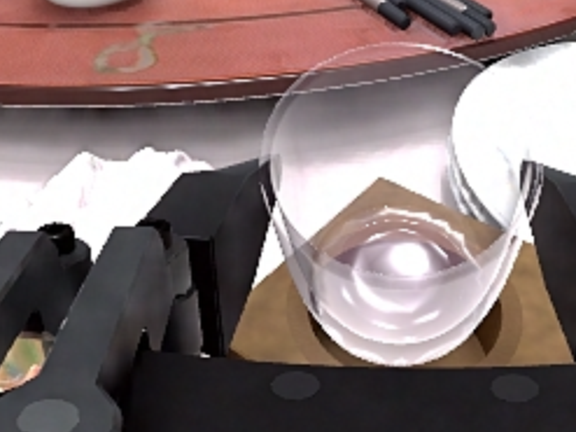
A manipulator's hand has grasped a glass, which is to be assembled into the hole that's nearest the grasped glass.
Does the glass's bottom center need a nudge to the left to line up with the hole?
no
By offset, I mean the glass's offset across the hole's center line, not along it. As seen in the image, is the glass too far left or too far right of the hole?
Too far left
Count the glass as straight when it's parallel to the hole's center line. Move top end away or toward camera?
away
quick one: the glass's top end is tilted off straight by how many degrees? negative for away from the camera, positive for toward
+22.1°
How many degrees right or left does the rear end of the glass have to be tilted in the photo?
1.6° right.
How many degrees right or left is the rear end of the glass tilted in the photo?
1.6° left.
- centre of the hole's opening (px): (405,305)
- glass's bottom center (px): (398,281)
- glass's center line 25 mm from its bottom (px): (399,244)
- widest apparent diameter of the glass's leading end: 178 px
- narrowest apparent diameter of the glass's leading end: 162 px
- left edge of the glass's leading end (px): (310,270)
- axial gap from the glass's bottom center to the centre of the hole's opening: 10 mm
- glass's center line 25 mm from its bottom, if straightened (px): (405,214)
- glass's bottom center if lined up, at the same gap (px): (408,281)
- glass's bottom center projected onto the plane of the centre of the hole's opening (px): (395,305)
